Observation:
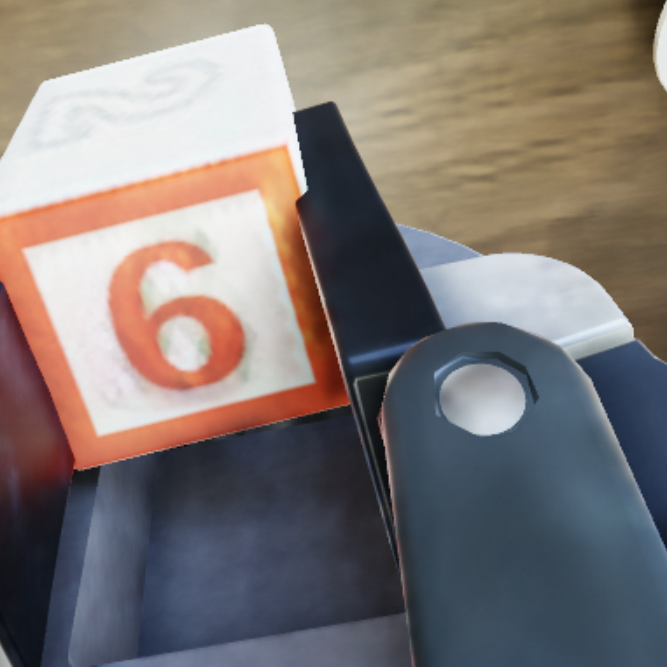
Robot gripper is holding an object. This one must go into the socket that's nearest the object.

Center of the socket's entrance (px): (256, 449)
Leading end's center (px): (218, 331)
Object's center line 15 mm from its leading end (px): (182, 220)
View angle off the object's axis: 52°
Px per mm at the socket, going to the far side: 8.5
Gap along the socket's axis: 5 mm
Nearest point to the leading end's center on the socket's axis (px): (244, 411)
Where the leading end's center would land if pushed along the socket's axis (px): (229, 366)
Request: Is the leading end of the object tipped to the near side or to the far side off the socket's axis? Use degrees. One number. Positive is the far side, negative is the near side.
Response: -4
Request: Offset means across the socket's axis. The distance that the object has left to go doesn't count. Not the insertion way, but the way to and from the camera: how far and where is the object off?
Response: 12 mm too far from the camera
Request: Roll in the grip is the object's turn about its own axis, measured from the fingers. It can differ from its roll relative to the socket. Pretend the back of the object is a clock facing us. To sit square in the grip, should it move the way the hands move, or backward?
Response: It should move backward, 3°.
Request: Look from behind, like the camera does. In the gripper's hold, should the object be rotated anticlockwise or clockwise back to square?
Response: It should be rotated anticlockwise by 3 degrees.
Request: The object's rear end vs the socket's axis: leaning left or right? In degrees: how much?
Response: 1° left
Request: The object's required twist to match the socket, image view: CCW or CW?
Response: CW
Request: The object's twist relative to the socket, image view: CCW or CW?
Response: CCW
